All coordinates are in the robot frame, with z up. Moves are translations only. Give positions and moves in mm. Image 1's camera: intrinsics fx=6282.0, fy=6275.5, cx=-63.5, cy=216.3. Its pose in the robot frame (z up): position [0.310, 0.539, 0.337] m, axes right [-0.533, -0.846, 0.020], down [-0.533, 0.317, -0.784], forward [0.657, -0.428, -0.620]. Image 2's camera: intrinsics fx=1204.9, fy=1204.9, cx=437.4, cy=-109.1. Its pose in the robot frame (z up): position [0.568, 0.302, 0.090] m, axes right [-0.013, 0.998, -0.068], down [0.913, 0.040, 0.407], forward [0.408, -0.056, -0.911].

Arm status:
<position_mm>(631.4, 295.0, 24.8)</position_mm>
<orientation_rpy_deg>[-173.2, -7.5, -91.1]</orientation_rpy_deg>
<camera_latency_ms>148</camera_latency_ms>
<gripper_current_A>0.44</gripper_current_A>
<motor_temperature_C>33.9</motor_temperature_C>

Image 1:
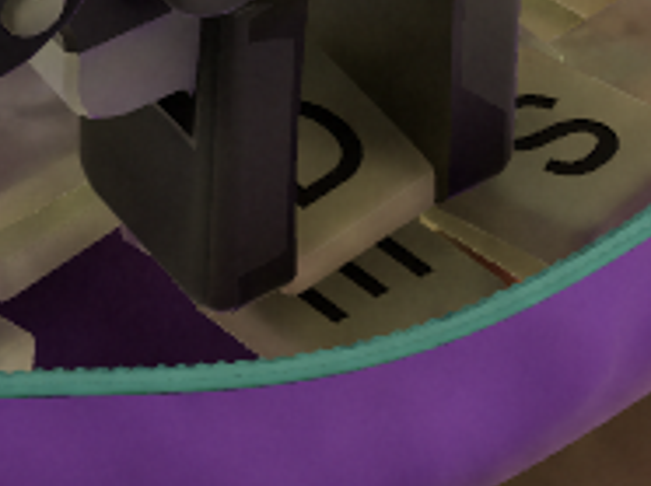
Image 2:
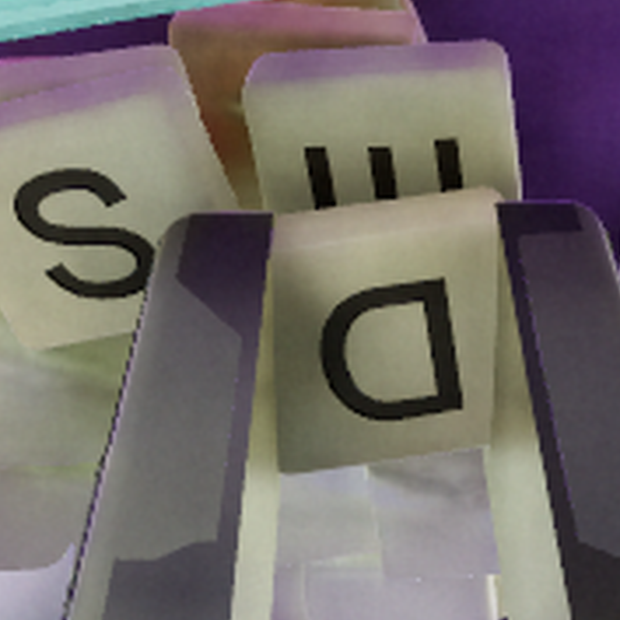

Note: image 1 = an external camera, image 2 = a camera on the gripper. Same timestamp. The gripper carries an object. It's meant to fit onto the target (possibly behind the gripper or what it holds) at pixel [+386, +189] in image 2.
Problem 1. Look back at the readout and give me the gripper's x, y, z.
(631.4, 295.0, 24.8)
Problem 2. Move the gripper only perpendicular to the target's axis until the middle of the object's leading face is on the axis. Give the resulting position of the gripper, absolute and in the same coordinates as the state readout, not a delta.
(623.9, 294.7, 24.8)
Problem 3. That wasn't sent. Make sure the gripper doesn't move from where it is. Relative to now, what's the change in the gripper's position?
(0.0, 0.0, 0.0)
